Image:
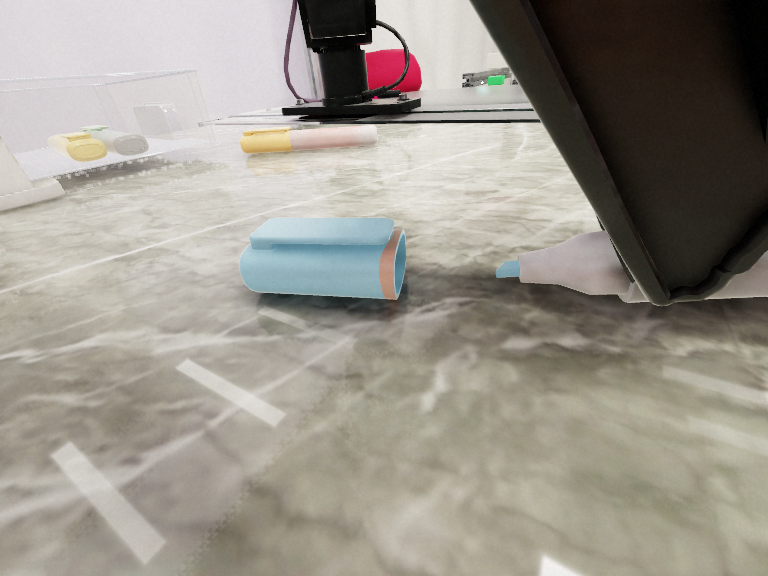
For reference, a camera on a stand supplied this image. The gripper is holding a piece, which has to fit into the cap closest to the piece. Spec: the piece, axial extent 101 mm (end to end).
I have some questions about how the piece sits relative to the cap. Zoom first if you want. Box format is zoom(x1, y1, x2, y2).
zoom(370, 100, 670, 400)
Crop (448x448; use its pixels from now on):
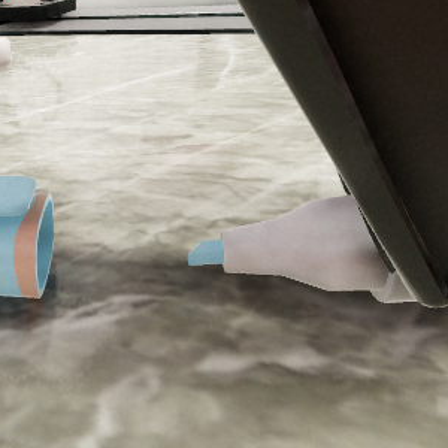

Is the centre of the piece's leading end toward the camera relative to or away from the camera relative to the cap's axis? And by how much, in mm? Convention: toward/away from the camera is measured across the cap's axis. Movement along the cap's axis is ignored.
Away, 2 mm

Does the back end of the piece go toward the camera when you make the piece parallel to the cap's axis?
No

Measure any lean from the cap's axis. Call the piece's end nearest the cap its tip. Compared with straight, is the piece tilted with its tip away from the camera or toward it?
It's tilted with its tip away from the camera.

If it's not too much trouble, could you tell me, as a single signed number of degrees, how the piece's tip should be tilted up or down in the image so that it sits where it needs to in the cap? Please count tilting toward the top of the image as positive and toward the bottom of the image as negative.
+7°
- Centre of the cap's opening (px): (45, 243)
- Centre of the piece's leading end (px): (187, 256)
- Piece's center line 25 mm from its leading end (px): (347, 244)
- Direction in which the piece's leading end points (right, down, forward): [-0.95, 0.06, 0.32]
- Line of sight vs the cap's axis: 82°
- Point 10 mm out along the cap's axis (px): (99, 244)
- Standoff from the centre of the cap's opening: 26 mm
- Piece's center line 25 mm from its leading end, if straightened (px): (340, 261)
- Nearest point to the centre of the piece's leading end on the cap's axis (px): (189, 247)
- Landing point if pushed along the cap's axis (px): (46, 251)
